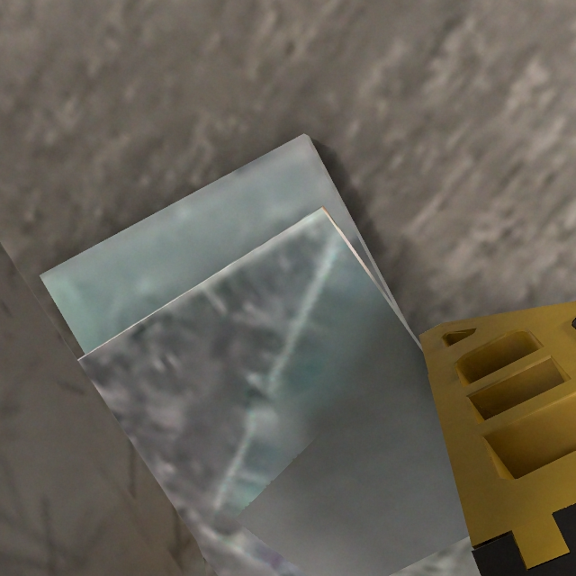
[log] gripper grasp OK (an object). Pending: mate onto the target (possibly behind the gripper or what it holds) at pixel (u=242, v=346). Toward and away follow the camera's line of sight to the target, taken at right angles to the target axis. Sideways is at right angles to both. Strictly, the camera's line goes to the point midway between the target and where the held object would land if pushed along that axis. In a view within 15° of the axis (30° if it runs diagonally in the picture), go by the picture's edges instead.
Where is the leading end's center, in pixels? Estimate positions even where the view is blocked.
(298,438)

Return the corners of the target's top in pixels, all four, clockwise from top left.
(35,277), (301,125), (454,417), (190,537)

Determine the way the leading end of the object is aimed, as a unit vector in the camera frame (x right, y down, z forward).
[0.14, -0.31, 0.94]

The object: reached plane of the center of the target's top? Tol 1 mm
no

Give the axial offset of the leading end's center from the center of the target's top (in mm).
13.1 mm

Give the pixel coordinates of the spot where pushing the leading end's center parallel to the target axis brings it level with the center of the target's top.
(303,413)

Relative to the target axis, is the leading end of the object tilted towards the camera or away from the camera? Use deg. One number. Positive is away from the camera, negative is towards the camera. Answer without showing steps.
-8

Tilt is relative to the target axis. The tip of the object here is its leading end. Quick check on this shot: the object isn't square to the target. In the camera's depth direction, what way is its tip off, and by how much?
Toward the camera, 8°

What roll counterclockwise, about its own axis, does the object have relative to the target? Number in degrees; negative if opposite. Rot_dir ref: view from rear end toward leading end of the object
4

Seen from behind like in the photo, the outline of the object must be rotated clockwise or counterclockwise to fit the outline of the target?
clockwise

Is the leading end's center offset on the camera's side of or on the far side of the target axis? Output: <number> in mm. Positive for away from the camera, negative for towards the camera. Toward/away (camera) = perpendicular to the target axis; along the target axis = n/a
9.4

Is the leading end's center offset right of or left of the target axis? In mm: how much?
right, 17.9 mm

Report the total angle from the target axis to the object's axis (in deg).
8 degrees
